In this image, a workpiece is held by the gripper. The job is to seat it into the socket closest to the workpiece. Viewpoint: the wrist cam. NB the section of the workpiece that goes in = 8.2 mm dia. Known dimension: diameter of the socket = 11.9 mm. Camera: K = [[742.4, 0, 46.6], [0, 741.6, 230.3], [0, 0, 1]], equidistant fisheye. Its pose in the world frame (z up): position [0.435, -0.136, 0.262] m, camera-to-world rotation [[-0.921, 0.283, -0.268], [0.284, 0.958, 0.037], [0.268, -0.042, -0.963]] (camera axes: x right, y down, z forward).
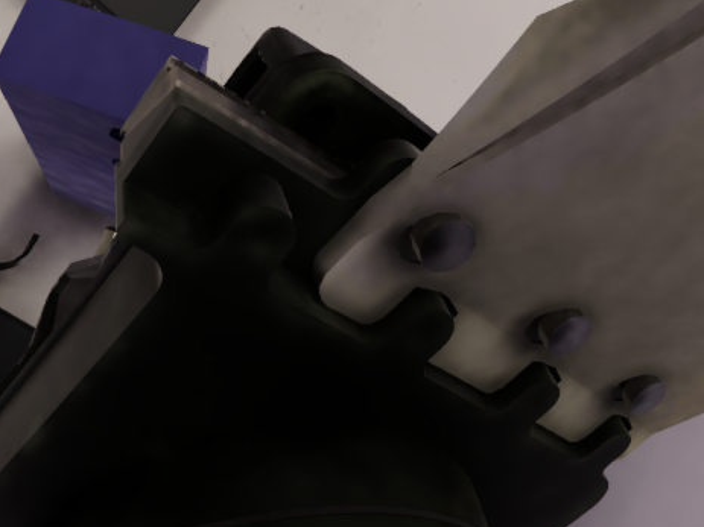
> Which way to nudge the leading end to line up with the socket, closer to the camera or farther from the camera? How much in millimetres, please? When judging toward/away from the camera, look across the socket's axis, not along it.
3.1 mm farther
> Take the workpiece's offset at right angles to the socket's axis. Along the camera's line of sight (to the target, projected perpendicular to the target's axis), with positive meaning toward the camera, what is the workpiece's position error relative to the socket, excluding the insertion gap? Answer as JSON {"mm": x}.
{"mm": 3.1}
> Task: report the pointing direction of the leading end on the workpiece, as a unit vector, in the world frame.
[-0.66, -0.75, -0.03]
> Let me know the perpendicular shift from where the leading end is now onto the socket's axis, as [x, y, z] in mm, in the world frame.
[1.2, -1.1, -3.7]
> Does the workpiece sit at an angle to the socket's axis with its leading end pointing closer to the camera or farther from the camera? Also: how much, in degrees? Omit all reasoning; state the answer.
1.7 degrees farther
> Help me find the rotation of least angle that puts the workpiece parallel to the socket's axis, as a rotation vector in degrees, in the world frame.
[-1, 1, 0]
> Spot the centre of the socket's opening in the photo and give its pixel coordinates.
(131, 168)
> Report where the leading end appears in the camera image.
(116, 230)
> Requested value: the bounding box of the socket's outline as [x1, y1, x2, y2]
[111, 158, 152, 179]
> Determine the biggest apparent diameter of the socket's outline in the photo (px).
44
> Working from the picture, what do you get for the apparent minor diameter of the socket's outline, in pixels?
12
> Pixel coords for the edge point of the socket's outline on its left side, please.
(111, 160)
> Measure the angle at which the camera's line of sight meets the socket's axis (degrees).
74.3
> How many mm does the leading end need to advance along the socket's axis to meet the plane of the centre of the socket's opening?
17.8 mm
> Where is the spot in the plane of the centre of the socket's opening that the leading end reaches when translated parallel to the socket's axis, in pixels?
(142, 169)
